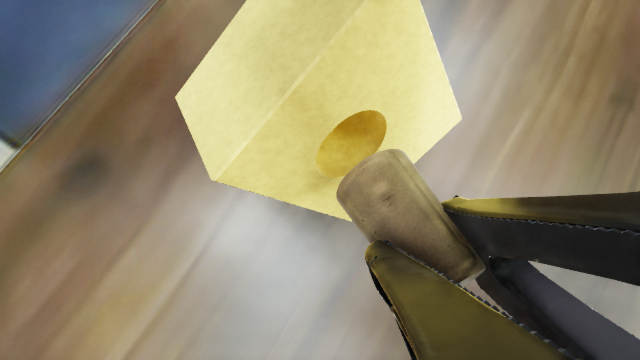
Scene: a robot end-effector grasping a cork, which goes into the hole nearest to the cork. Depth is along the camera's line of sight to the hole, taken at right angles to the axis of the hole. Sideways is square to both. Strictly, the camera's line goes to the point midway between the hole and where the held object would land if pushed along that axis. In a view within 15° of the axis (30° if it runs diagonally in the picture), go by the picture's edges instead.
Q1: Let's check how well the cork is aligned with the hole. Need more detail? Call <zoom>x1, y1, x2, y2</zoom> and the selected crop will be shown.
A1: <zoom>270, 20, 530, 280</zoom>
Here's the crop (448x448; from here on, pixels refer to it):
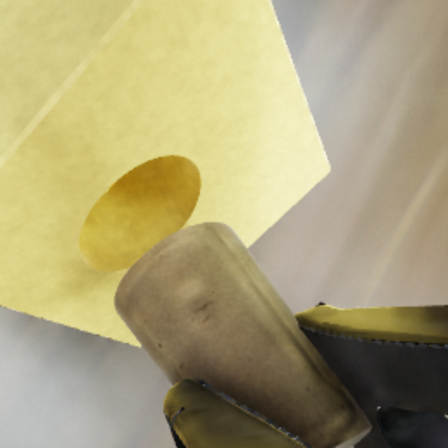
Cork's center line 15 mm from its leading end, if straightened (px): [241, 350]
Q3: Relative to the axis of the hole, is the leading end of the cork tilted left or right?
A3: Right
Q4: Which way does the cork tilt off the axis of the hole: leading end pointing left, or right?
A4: Right
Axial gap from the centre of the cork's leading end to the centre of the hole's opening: 12.4 mm
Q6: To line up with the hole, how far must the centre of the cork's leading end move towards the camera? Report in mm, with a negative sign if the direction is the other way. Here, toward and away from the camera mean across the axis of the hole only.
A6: -1.6
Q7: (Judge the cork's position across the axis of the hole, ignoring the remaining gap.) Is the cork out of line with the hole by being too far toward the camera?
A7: Yes
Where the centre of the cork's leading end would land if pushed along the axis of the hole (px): [129, 222]
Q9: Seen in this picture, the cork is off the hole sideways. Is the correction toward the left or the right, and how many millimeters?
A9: Toward the right, 1.9 mm
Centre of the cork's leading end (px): [175, 273]
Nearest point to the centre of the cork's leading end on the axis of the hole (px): [188, 268]
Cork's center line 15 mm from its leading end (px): [235, 354]
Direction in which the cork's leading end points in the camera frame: [-0.44, -0.71, 0.55]
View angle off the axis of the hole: 56°
